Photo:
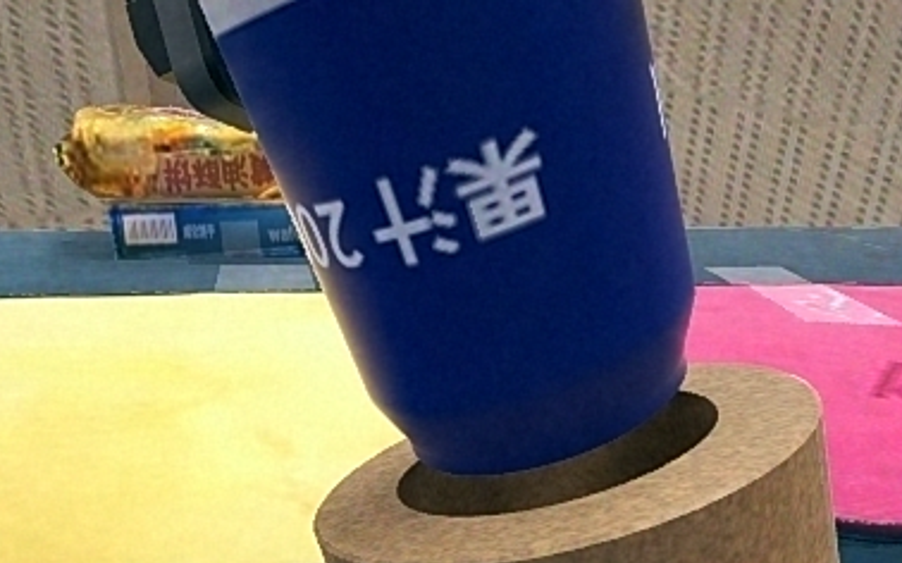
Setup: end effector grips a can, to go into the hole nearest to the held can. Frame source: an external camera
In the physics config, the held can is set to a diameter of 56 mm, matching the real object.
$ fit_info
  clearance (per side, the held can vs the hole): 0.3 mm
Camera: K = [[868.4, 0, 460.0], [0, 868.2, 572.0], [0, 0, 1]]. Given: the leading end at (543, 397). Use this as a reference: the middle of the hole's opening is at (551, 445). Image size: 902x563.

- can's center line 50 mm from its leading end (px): (448, 86)
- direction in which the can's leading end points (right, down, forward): [0.32, 0.78, 0.54]
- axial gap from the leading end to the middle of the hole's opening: 8.0 mm
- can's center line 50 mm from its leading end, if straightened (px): (466, 79)
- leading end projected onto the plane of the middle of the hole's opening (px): (554, 440)
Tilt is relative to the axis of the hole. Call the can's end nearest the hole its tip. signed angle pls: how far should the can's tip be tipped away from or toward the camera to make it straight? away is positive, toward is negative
-9°
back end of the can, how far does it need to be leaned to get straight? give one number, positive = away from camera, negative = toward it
+9°
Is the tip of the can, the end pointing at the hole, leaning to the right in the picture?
Yes
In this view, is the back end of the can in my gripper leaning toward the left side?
Yes
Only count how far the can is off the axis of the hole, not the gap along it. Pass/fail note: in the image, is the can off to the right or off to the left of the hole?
Off to the right
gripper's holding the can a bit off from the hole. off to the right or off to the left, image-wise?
to the right
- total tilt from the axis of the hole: 10°
